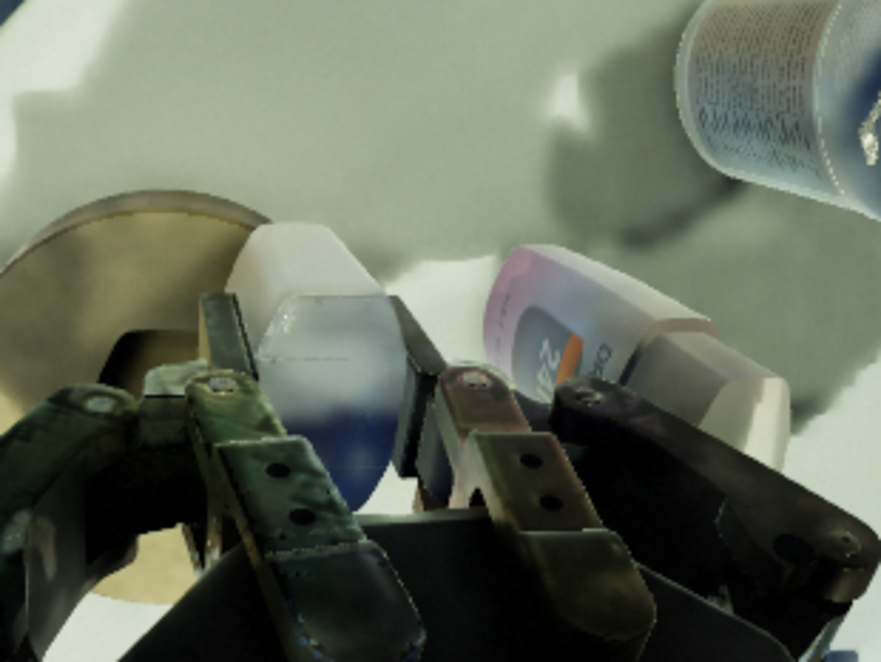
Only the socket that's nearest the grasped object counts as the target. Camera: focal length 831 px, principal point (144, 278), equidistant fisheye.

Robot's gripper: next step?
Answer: Swing the grasped object's tail end 2° left and 7° to the near side, pivoting on its leading end. Move the grasped object 31.2 mm left and 23.5 mm to the far side. Then push it straight in.
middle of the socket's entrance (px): (161, 428)
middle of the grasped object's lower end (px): (285, 321)
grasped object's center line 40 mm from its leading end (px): (324, 412)
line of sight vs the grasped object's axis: 26°
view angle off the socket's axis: 25°
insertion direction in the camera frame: [0.04, -0.25, 0.97]
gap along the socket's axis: 5.0 mm
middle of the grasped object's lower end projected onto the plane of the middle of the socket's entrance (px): (283, 315)
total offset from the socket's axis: 39.1 mm
